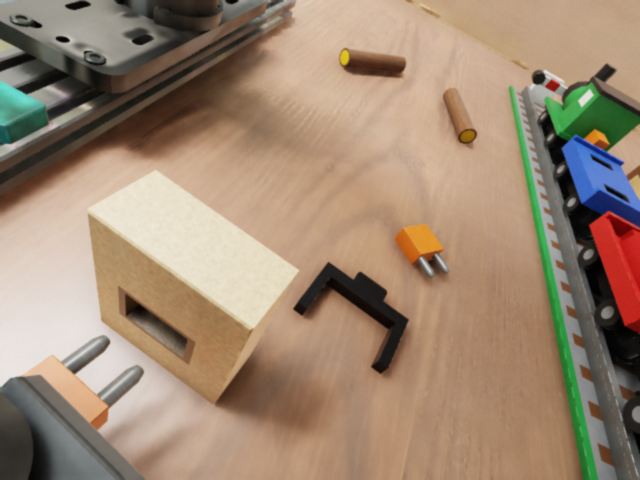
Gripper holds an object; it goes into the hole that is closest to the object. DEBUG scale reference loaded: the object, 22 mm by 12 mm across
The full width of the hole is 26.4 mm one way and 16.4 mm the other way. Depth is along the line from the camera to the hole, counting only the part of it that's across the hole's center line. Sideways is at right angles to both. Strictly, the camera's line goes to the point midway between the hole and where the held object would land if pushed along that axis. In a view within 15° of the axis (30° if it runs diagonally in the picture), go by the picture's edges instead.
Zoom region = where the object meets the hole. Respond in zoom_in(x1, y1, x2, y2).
zoom_in(40, 280, 230, 470)
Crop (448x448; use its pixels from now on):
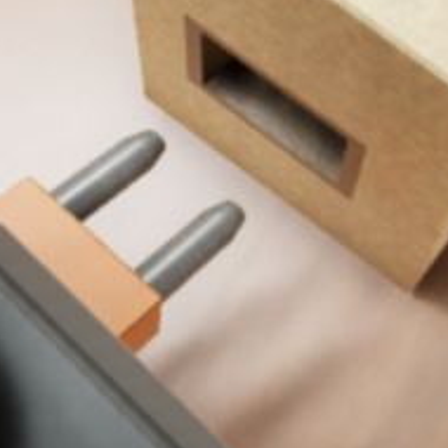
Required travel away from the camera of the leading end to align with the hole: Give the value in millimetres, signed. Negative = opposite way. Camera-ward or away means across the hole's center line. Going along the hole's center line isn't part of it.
5.5
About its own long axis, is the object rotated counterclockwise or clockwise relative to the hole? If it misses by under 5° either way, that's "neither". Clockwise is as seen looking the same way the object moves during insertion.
neither
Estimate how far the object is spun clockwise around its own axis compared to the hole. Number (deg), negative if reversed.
1
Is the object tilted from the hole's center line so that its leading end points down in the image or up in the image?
Down
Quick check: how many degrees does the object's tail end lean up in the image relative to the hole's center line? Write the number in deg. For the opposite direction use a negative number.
5
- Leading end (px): (197, 173)
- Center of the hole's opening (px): (271, 111)
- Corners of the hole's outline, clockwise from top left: (200, 31), (348, 140), (337, 184), (202, 84)
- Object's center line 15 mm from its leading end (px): (88, 261)
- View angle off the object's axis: 73°
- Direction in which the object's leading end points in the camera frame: [0.47, -0.47, 0.74]
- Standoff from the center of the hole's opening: 14.1 mm
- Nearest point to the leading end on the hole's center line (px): (193, 185)
